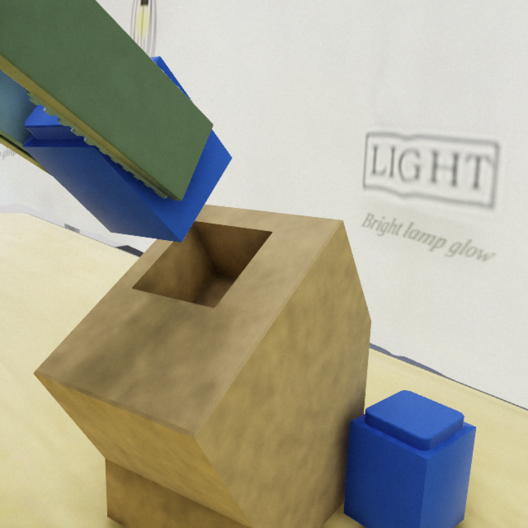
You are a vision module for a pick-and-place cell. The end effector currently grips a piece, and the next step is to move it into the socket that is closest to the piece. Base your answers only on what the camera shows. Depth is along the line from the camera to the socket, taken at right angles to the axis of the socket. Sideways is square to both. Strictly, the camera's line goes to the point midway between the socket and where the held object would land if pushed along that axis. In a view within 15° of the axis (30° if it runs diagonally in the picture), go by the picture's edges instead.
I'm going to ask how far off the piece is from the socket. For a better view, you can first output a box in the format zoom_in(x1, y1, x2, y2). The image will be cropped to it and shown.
zoom_in(20, 130, 280, 390)
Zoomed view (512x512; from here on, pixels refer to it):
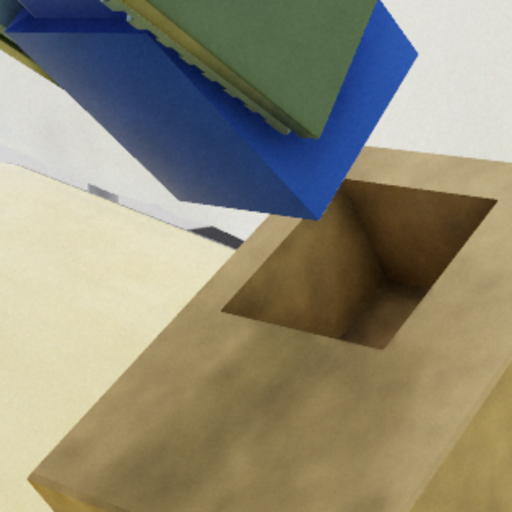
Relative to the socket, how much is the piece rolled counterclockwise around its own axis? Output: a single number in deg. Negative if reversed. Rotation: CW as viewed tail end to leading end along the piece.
-1
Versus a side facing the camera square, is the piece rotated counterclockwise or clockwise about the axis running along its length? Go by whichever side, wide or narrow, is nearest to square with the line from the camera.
counterclockwise
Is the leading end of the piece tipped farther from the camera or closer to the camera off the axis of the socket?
farther
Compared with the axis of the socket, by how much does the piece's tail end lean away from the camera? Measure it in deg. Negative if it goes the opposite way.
-6
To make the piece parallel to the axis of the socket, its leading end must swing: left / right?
left
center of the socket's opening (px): [359, 255]
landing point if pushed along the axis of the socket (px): [358, 255]
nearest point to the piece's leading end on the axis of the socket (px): [297, 129]
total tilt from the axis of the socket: 14°
